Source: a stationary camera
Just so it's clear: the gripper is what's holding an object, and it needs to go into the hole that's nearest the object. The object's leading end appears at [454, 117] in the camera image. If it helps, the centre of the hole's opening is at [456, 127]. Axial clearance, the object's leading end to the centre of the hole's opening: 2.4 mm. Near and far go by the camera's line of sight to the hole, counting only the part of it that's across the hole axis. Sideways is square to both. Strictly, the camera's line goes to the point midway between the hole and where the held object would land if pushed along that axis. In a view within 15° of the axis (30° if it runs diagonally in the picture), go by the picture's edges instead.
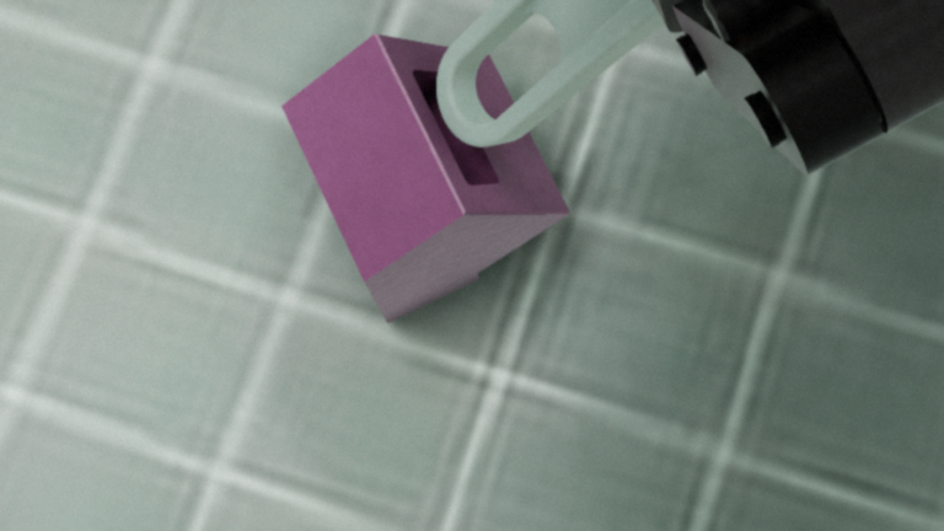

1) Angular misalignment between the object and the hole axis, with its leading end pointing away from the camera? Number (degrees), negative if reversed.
11
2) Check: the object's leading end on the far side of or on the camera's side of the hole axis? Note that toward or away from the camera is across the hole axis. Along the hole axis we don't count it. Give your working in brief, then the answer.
Leading end at [454, 117], hole at [456, 127]
Gap along the axis ≈ 2.4 mm
Pushed straight in, it lands at [444, 125]
Its miss has a component of 7.9 px towards the camera
Scale that way ≈ 2.3 px/mm
Offset = 7.9 / 2.3 = 3.4 mm
Answer: Camera's side
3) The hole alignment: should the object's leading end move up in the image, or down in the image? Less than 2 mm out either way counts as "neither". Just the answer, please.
neither
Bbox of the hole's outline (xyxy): [409, 67, 502, 185]
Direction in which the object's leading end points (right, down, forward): [-0.62, 0.48, 0.63]
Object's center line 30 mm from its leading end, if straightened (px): [582, 26]
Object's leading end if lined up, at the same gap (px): [465, 120]
